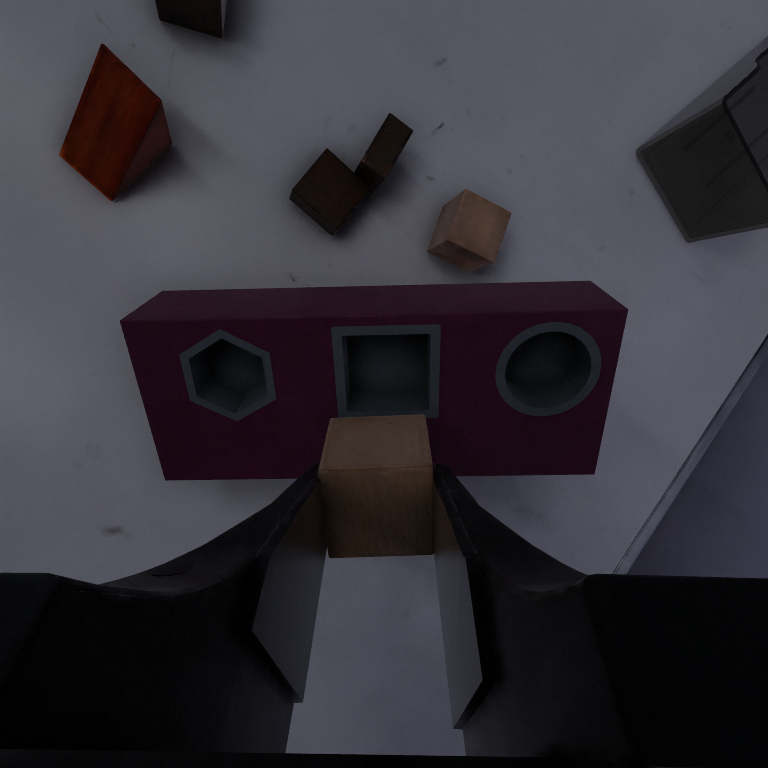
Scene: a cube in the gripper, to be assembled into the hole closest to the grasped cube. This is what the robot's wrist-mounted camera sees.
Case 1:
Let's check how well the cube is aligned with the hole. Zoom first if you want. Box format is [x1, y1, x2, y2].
[250, 330, 550, 630]
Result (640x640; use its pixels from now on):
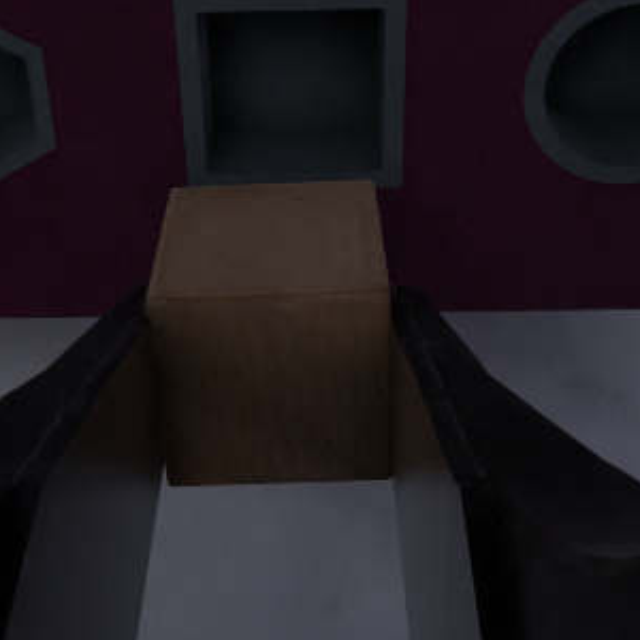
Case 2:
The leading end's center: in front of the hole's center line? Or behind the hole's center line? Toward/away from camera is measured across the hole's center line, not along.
Behind
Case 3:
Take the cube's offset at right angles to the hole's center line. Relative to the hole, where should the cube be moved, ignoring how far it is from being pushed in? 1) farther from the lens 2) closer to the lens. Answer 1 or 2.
2
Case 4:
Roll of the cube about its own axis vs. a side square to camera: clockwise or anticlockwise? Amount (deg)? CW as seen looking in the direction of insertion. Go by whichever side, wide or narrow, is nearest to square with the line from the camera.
5° anticlockwise
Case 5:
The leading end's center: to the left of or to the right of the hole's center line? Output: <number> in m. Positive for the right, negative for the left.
-0.0017
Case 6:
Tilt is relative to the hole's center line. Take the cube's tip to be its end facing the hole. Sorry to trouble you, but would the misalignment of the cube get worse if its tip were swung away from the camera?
Yes
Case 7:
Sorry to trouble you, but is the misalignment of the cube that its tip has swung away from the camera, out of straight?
Yes
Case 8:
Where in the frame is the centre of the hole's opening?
(292, 94)
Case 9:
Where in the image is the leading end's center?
(277, 267)
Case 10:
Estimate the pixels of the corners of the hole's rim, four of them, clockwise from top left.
(195, 12), (385, 8), (382, 171), (207, 174)
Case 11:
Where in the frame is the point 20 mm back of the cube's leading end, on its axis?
(274, 347)
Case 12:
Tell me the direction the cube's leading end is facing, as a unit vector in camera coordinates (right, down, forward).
[0.01, -0.41, 0.91]
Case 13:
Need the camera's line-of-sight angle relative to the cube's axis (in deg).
33
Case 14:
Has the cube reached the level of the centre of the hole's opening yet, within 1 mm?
No
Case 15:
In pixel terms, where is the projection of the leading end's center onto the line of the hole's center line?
(290, 182)
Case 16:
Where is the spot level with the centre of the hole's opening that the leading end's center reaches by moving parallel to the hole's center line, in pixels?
(280, 171)
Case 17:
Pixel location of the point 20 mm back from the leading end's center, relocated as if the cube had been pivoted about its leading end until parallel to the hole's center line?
(274, 352)
